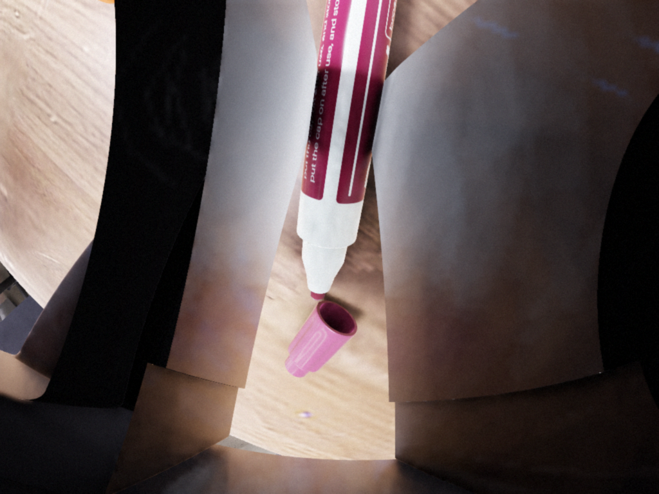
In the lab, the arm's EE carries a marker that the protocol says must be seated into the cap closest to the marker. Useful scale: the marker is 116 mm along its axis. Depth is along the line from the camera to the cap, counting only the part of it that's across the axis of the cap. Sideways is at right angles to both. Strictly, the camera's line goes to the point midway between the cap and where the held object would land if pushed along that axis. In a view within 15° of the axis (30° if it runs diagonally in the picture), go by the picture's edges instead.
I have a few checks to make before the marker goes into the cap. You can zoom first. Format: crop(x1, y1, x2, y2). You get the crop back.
crop(250, 180, 430, 360)
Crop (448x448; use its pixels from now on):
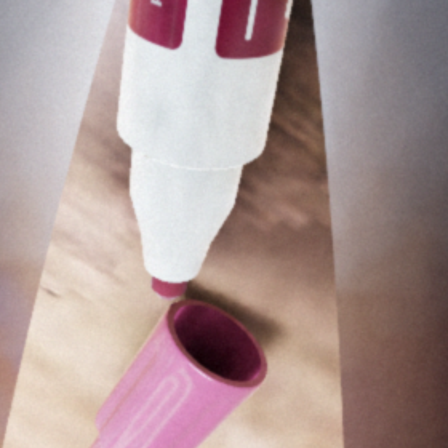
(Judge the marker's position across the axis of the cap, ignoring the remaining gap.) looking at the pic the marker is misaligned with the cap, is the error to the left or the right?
to the left
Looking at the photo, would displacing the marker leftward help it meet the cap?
No
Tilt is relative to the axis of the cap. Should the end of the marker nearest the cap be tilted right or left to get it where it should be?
left
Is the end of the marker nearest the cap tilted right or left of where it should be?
right
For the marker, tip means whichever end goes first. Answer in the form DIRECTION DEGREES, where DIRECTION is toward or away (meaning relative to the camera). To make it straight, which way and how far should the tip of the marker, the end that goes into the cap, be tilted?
toward 13
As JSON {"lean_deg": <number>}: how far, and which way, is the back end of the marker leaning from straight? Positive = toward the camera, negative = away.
{"lean_deg": 13}
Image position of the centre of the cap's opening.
[218, 342]
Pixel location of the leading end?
[167, 294]
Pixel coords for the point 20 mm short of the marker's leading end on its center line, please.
[186, 164]
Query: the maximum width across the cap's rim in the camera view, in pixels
103
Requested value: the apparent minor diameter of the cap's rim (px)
54
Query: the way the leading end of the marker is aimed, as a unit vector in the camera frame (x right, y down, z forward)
[-0.13, 0.87, 0.48]
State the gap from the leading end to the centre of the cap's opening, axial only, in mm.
2.7
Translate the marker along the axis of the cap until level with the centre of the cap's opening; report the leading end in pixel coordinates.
[157, 308]
